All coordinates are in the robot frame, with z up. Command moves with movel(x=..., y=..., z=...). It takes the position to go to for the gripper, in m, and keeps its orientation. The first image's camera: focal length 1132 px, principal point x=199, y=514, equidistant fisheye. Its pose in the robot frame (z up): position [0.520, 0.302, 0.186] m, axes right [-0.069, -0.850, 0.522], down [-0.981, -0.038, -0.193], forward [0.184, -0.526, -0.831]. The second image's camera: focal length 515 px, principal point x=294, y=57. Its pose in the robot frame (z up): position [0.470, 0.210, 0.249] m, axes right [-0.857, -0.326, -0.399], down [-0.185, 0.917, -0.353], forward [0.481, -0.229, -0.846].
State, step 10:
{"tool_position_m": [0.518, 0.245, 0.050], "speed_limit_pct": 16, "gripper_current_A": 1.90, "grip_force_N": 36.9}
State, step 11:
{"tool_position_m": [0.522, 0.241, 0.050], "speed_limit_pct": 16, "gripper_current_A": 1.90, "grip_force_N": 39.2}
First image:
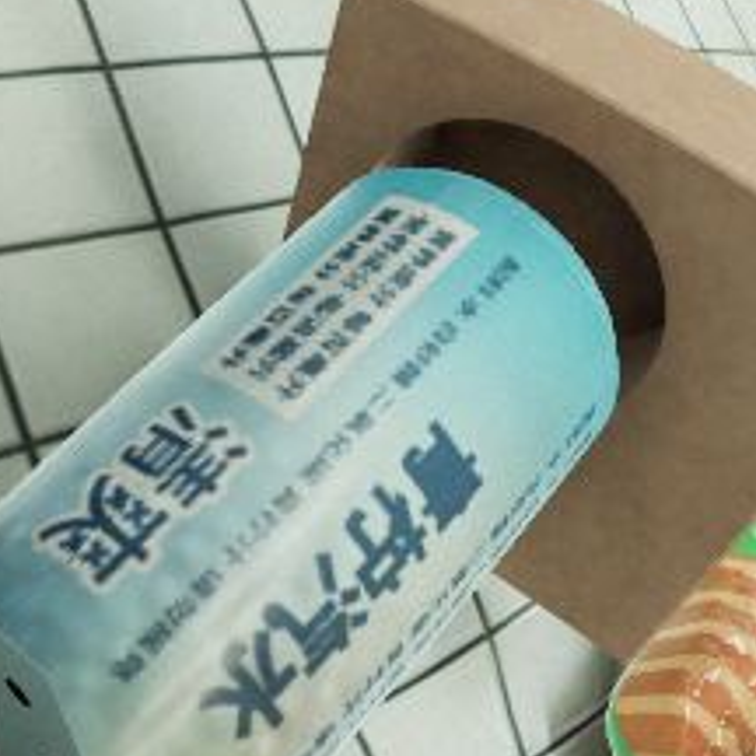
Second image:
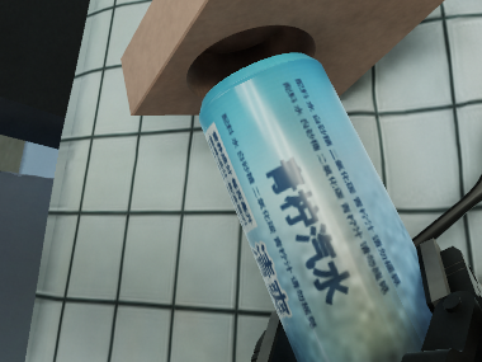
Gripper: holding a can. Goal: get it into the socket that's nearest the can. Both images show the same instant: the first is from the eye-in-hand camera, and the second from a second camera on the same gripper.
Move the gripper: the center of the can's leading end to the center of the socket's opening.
movel(x=0.527, y=0.235, z=0.049)
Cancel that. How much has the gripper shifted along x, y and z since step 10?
[0.004, -0.004, 0.000]
